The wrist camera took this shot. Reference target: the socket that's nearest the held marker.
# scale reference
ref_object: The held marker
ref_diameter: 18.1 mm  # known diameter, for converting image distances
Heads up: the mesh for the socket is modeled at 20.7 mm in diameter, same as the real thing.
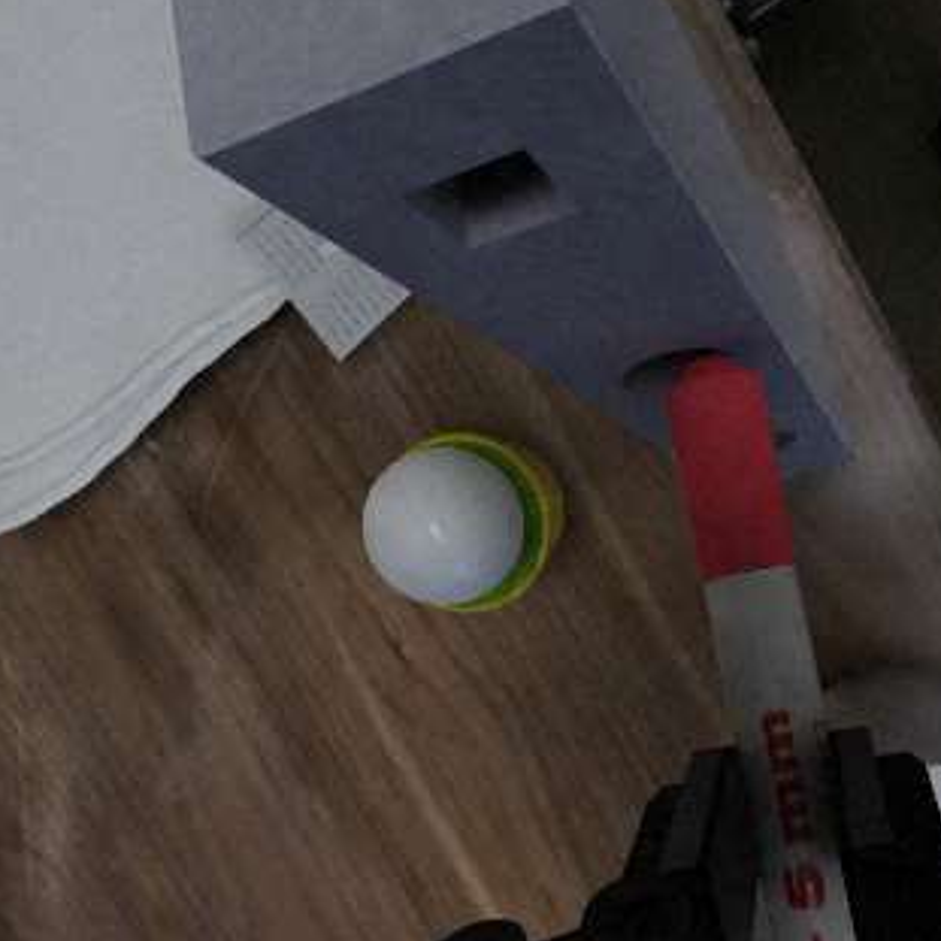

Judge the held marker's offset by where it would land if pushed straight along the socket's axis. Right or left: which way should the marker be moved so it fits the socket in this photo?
left
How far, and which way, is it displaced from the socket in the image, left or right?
6 mm right
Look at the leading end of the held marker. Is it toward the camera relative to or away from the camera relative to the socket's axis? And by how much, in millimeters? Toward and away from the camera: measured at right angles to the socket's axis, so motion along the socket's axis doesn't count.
toward, 4 mm
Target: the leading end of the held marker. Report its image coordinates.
[707, 365]
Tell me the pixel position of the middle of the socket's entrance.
[676, 371]
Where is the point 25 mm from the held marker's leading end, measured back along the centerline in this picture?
[734, 500]
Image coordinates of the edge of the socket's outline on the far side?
[681, 389]
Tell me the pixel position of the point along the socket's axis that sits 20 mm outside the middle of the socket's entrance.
[699, 476]
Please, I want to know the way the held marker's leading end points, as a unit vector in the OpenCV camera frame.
[-0.18, -0.96, 0.20]
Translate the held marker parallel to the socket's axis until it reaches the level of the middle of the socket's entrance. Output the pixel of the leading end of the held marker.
[706, 357]
